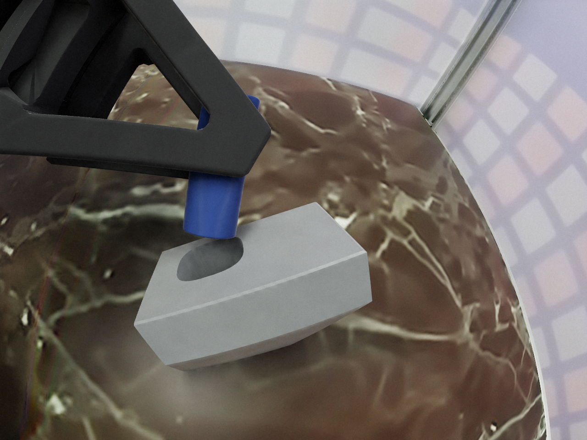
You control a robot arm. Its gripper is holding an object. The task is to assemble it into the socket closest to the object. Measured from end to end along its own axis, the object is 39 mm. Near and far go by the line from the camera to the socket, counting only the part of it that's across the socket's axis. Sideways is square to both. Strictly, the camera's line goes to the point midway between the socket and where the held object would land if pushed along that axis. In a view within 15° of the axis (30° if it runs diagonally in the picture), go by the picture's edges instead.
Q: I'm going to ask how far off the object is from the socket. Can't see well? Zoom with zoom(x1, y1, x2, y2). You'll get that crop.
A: zoom(140, 130, 310, 300)
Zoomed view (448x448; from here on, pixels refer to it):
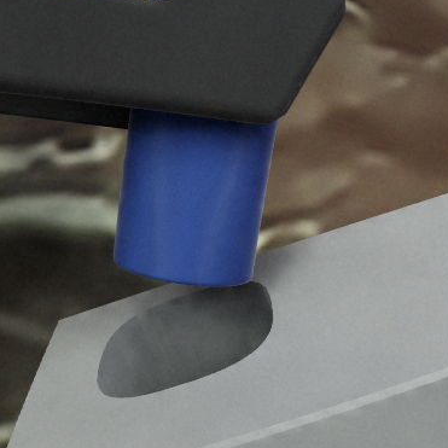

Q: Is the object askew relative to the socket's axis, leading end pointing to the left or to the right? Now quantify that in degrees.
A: Left, 29.3°

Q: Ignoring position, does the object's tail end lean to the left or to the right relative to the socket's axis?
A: Right

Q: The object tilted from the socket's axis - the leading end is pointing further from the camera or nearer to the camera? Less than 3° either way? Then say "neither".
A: Nearer

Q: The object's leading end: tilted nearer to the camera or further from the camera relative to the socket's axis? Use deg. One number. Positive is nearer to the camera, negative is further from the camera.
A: 5.8

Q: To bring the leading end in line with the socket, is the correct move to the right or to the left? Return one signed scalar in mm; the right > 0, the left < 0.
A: -2.8

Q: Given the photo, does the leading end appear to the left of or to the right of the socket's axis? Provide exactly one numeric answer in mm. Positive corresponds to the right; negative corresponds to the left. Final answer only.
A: 2.8

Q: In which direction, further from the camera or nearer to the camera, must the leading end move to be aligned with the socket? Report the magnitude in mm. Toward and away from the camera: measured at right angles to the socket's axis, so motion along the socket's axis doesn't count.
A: Nearer, 0.7 mm

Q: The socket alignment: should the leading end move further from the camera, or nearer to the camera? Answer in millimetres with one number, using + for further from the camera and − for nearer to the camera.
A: -0.7
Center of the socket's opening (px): [183, 334]
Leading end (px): [182, 268]
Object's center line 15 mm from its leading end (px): [202, 134]
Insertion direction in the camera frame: [0.24, 0.88, 0.40]
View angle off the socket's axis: 64.7°
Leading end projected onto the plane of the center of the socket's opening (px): [205, 322]
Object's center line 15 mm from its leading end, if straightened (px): [134, 143]
